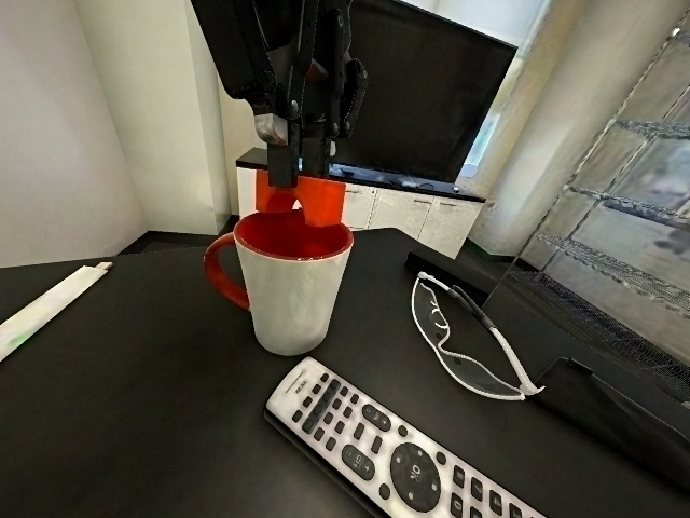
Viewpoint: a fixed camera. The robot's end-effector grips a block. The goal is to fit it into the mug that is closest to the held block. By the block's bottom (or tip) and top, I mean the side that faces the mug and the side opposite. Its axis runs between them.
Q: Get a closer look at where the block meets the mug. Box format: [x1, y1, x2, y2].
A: [200, 80, 410, 290]
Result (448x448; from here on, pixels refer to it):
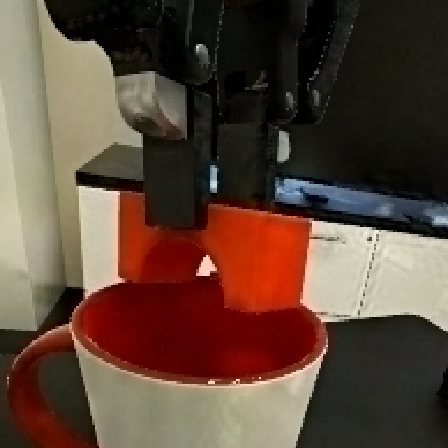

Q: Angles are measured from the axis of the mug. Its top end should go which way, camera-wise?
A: Toward the camera.

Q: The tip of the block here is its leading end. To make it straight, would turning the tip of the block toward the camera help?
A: No

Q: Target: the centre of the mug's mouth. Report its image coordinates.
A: (207, 316)

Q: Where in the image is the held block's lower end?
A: (208, 293)

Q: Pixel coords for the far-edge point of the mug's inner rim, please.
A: (209, 277)

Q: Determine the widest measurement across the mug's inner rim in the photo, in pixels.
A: 238 px

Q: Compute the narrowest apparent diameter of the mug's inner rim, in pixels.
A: 98 px

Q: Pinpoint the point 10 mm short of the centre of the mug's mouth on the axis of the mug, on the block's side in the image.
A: (208, 291)

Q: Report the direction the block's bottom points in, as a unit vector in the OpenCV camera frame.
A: [-0.14, 0.94, 0.32]

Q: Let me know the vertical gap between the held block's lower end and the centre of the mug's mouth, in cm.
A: 0.96 cm

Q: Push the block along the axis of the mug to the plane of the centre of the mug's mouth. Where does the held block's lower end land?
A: (207, 317)
